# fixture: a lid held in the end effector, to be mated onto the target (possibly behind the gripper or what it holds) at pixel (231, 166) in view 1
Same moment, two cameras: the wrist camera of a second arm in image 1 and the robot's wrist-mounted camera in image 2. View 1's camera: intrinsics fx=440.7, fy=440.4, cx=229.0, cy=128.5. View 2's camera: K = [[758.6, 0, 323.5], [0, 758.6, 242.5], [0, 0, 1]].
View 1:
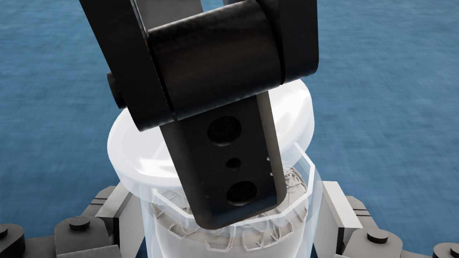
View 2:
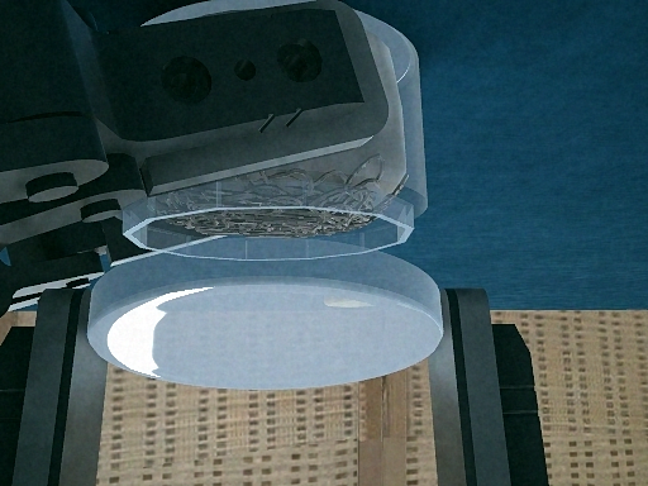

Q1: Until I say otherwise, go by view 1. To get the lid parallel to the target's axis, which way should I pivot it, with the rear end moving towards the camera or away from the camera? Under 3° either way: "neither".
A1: Away

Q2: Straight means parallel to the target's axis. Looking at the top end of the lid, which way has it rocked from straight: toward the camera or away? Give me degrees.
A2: Toward the camera, 4°

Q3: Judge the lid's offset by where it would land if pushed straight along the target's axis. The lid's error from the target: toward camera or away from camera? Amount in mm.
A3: Toward camera, 1.9 mm.

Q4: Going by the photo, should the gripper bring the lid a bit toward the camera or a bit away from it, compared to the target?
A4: A bit away from the camera, 1.9 mm.

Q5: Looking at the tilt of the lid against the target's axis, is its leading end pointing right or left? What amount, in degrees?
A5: Right, 14°

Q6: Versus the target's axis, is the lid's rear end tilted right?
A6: No
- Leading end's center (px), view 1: (212, 132)
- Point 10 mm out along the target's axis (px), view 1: (232, 139)
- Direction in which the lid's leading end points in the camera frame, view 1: [0.22, 0.79, 0.58]
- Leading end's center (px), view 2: (268, 309)
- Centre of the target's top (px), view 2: (270, 238)
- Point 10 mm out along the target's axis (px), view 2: (270, 291)
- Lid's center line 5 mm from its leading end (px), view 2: (268, 336)
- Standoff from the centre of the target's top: 13.9 mm
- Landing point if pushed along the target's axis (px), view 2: (267, 231)
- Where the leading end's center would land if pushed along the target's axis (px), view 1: (212, 169)

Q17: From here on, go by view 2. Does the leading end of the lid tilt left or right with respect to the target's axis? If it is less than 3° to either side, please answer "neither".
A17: neither

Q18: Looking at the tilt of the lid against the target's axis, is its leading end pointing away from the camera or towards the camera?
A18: Away
